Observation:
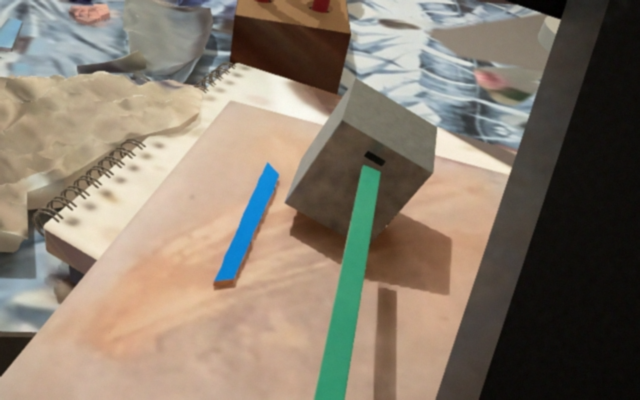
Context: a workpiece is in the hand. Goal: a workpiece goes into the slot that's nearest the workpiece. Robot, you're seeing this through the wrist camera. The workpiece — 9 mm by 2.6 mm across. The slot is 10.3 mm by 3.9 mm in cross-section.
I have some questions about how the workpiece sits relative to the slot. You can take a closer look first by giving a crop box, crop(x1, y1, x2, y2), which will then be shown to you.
crop(320, 140, 420, 240)
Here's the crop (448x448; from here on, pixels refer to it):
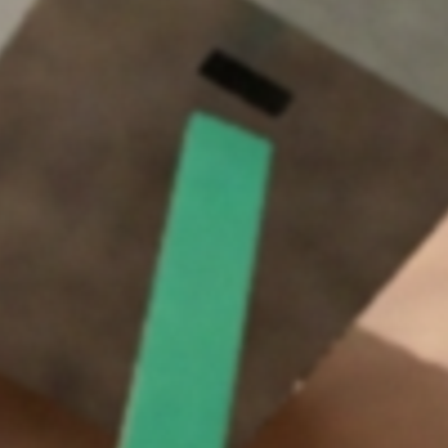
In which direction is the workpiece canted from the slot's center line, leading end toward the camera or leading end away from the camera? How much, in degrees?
Away, 12°
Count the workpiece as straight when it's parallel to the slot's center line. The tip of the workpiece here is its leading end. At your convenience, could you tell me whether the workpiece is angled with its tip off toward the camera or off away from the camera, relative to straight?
Away
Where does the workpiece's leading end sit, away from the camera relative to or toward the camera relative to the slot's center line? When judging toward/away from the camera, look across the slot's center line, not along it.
Away
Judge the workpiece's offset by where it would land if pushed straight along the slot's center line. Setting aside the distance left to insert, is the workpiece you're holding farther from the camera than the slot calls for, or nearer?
Farther
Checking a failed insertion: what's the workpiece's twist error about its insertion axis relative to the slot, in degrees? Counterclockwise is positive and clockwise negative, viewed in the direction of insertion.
11°
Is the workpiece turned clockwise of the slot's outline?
No.
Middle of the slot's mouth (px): [245, 83]
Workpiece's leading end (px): [229, 134]
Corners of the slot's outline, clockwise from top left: [214, 47], [296, 95], [277, 120], [195, 72]
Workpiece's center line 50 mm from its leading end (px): [189, 351]
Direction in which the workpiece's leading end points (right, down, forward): [0.14, -0.43, 0.89]
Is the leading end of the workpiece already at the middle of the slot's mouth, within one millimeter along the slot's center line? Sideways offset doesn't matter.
No
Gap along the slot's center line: 6.4 mm
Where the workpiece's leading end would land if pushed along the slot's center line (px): [237, 101]
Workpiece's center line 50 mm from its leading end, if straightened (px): [160, 442]
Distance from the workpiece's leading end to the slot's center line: 2.5 mm
